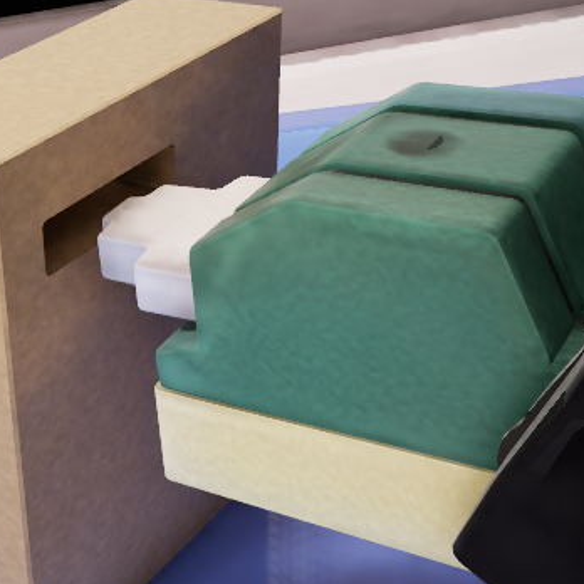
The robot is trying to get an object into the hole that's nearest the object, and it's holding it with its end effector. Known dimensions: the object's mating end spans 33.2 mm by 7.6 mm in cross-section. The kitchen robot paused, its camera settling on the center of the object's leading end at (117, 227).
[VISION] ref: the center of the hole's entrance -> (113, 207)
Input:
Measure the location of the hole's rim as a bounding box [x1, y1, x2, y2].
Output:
[41, 142, 175, 278]
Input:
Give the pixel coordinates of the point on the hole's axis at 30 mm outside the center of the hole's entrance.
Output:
(286, 251)
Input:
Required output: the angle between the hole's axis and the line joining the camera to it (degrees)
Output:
57
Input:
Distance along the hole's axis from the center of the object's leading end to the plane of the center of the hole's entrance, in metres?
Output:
0.001 m
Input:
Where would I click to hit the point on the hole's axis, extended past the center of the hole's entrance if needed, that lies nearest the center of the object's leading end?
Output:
(119, 209)
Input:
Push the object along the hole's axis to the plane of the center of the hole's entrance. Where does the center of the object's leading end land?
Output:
(110, 225)
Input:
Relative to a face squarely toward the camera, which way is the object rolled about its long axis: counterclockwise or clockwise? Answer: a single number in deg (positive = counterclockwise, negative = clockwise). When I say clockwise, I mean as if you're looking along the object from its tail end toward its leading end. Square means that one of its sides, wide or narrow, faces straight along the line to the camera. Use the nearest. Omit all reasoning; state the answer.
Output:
29
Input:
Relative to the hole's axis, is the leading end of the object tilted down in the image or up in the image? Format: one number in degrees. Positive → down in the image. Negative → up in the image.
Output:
5
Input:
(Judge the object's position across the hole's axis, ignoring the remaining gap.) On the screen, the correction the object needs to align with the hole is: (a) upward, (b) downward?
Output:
(a) upward
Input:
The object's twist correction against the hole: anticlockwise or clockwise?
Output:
The twist correction is clockwise.
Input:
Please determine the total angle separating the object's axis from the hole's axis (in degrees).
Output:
5
